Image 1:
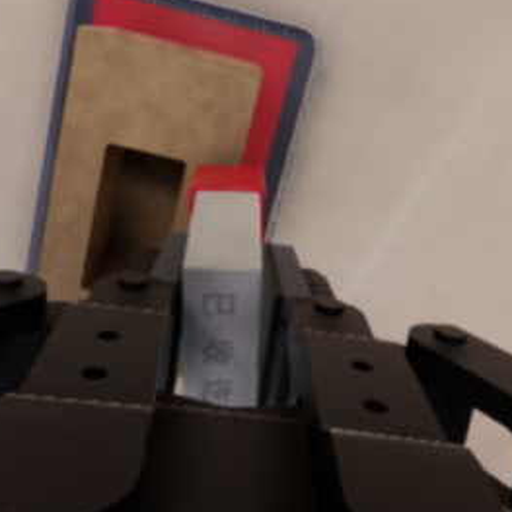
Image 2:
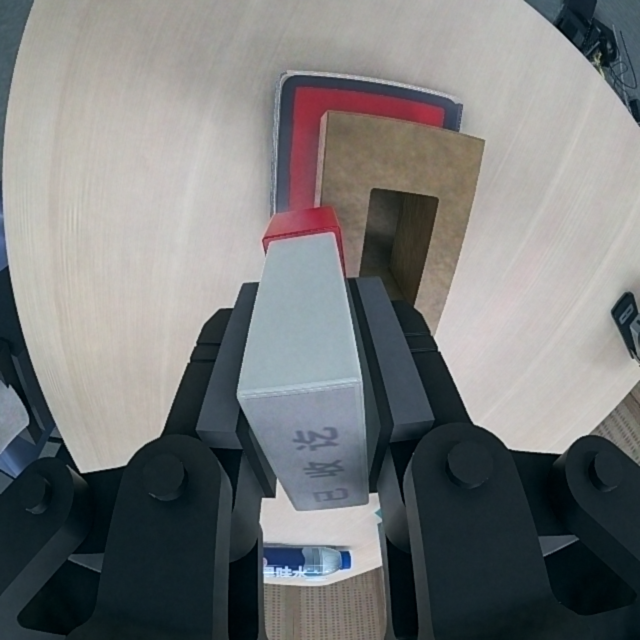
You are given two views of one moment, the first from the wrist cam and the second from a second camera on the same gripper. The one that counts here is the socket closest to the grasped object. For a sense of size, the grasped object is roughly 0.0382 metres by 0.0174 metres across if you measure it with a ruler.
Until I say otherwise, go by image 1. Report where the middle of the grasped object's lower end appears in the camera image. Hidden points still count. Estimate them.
(228, 235)

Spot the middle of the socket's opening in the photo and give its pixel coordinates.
(131, 227)

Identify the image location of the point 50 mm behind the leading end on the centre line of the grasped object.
(222, 317)

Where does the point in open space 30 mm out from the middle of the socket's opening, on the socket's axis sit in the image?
(111, 264)

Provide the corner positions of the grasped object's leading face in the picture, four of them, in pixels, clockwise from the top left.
(196, 164), (263, 166), (257, 300), (195, 299)

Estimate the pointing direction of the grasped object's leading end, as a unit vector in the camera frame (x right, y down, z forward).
[-0.01, -0.33, 0.95]

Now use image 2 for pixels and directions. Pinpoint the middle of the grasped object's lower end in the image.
(312, 270)

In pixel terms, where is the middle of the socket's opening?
(394, 257)

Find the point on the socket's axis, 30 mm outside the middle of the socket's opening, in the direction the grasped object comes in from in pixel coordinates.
(424, 307)

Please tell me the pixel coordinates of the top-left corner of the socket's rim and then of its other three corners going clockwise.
(371, 187), (439, 197), (412, 314), (353, 311)

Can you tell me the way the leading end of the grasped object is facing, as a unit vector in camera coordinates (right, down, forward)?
[-0.03, -0.55, 0.84]

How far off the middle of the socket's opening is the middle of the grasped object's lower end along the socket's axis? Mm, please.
3.2 mm

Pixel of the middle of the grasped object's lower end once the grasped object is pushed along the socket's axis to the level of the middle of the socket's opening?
(312, 265)

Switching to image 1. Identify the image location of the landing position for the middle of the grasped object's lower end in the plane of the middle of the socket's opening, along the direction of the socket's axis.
(228, 231)

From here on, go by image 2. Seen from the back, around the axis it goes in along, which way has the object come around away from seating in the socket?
Counterclockwise

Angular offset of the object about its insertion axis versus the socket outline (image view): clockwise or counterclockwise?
counterclockwise

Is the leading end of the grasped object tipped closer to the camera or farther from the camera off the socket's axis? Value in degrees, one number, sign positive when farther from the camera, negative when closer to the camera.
1

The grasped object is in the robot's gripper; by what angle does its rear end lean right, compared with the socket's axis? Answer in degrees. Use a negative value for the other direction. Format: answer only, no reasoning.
1

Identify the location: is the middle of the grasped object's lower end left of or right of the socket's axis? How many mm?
left, 25.7 mm

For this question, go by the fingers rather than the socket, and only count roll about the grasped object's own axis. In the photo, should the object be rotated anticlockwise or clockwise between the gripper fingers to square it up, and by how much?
It should be rotated 6° clockwise between the fingers.

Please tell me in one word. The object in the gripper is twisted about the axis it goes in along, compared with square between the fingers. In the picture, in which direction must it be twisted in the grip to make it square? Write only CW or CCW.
CW

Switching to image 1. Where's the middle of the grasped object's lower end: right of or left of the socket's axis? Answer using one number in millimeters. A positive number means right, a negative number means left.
25.5
